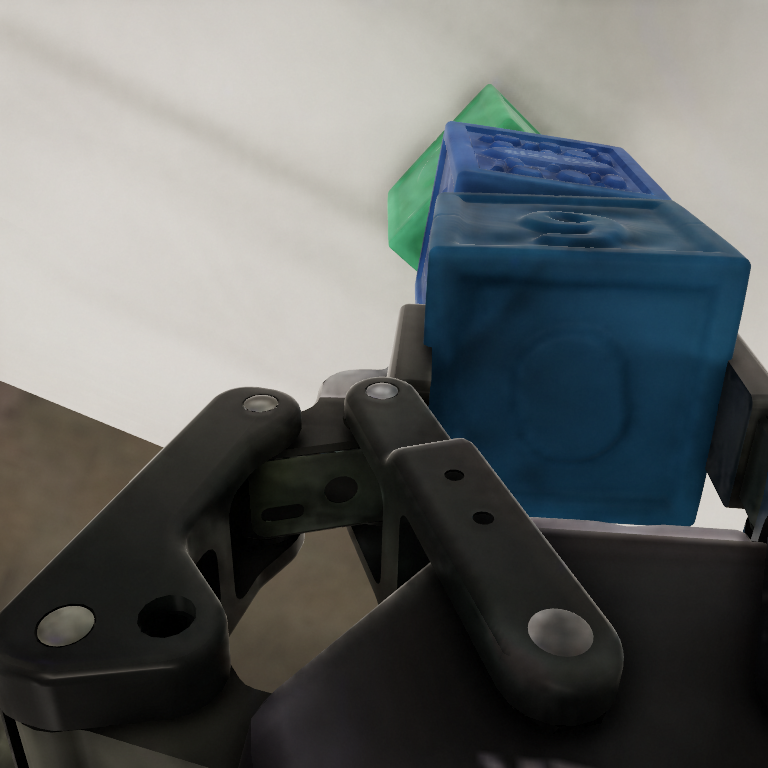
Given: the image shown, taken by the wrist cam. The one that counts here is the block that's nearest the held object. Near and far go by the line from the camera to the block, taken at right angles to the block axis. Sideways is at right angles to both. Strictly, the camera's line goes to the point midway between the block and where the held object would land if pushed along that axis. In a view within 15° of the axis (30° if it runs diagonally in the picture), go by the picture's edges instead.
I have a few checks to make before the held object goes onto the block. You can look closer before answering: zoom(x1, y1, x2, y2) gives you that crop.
zoom(290, 130, 730, 570)
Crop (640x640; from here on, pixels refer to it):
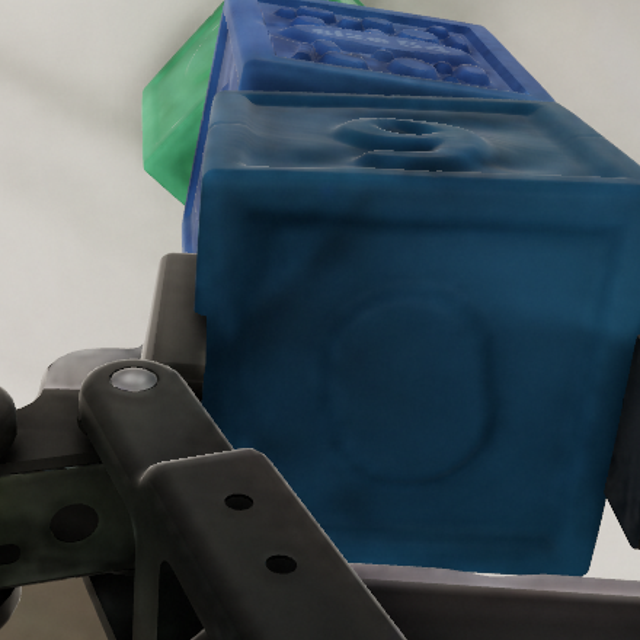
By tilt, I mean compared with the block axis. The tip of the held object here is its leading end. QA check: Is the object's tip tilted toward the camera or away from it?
The tip is tilted 8° away from the camera.
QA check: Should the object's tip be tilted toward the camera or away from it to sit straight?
The tip should be tilted 8° toward the camera.
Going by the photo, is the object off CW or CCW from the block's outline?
It's off 8° CCW.
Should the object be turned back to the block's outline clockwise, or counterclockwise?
clockwise
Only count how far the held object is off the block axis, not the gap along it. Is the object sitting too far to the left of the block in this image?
Yes
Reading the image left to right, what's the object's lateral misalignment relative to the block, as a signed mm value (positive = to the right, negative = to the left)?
-1 mm
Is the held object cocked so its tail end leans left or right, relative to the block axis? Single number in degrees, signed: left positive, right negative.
1
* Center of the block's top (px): x=366, y=236
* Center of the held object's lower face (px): x=368, y=256
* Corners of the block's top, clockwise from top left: x=244, y=59, x=570, y=110, x=470, y=388, x=185, y=348
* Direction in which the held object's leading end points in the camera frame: [0.08, -0.40, 0.91]
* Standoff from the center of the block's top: 7 mm
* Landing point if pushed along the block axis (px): x=361, y=239
